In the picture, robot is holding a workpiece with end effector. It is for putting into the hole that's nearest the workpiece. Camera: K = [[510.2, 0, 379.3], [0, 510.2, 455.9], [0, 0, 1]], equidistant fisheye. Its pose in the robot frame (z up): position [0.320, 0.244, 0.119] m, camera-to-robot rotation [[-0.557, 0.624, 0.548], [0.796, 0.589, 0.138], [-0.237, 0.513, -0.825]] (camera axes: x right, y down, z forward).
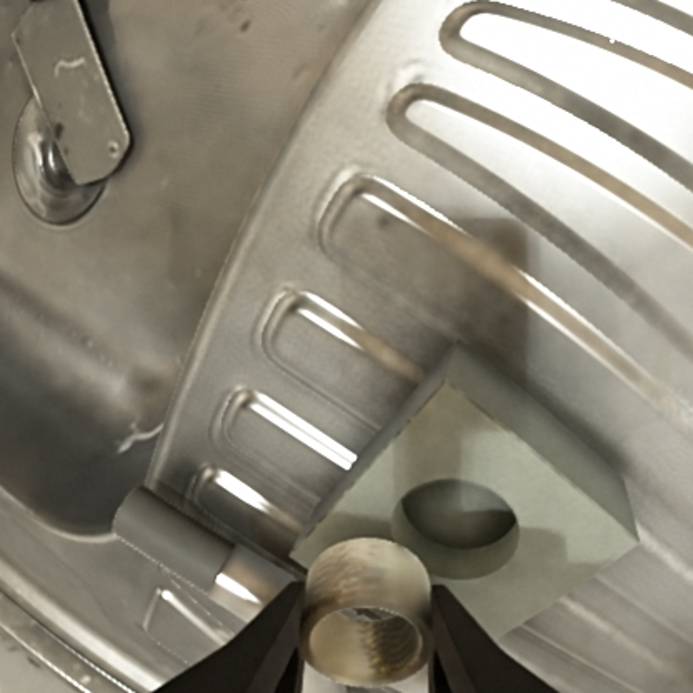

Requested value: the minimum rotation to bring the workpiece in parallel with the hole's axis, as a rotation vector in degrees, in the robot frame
[8, 11, 0]
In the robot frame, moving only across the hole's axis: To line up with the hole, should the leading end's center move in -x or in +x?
-x
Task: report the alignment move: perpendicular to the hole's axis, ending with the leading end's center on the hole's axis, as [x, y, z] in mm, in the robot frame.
[-19.3, 9.0, 0.0]
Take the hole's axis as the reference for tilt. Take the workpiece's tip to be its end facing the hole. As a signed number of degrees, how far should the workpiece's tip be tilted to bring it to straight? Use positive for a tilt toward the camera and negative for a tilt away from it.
+7°
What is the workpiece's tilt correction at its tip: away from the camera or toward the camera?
The tip needs 7° toward the camera.
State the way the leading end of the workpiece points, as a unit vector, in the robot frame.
[0.20, -0.14, -0.97]
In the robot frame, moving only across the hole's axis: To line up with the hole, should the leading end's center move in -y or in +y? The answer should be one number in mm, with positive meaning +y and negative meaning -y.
9.0
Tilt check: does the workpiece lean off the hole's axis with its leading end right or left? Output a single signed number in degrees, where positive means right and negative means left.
-12
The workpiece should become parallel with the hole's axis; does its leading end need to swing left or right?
right
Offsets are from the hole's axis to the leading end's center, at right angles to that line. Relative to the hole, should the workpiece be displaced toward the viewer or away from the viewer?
Toward the viewer
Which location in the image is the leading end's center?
x=368, y=585
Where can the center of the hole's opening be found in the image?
x=454, y=533
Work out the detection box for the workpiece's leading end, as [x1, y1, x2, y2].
[308, 536, 429, 626]
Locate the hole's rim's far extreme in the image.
x=439, y=577
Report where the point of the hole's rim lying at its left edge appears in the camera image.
x=391, y=515
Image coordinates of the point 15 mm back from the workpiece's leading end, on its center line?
x=366, y=630
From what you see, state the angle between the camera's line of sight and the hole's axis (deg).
40
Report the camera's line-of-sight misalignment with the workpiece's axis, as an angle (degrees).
42
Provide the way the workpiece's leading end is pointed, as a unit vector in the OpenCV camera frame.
[0.01, -0.46, 0.89]
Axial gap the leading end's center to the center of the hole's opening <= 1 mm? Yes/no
no
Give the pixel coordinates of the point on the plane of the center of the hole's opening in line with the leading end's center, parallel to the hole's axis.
x=379, y=554
